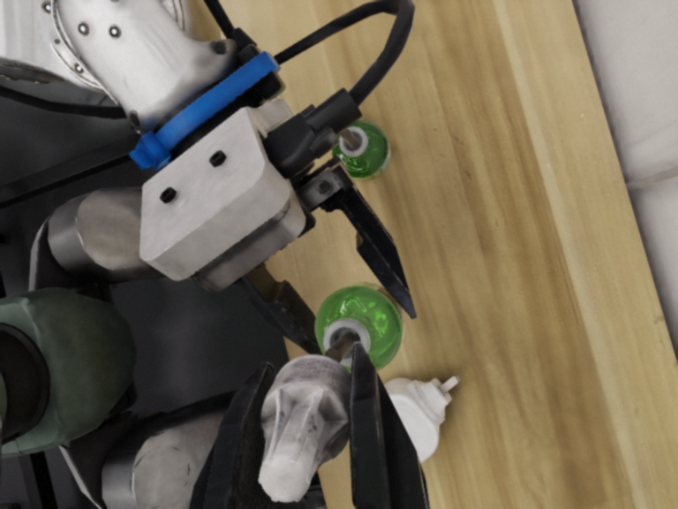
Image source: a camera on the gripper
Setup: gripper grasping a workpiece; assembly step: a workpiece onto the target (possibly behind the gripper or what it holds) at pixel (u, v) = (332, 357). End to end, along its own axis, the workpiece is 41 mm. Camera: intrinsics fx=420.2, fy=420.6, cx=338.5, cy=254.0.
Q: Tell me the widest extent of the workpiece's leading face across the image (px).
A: 87 px
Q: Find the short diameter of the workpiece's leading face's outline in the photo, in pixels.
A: 79 px
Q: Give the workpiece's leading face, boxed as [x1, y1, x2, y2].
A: [273, 354, 358, 435]
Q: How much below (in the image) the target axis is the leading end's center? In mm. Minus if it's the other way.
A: 4.5
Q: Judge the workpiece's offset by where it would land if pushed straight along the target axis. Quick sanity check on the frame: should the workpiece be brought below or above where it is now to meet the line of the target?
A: Above
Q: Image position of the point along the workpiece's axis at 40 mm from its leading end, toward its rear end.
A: (284, 479)
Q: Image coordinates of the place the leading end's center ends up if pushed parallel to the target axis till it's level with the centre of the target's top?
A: (336, 368)
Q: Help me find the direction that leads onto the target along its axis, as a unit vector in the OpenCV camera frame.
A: [0.23, -0.03, 0.97]
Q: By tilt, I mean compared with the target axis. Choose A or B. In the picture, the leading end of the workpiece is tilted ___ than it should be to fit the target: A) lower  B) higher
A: B
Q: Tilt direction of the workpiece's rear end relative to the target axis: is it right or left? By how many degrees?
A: right, 6°
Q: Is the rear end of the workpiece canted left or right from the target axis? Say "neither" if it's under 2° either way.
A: right
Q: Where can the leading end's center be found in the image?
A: (315, 395)
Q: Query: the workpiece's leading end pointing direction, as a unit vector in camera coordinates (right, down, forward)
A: [0.13, -0.16, 0.98]
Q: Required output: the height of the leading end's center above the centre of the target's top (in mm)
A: 29.2 mm
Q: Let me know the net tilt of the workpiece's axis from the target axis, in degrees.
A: 9°
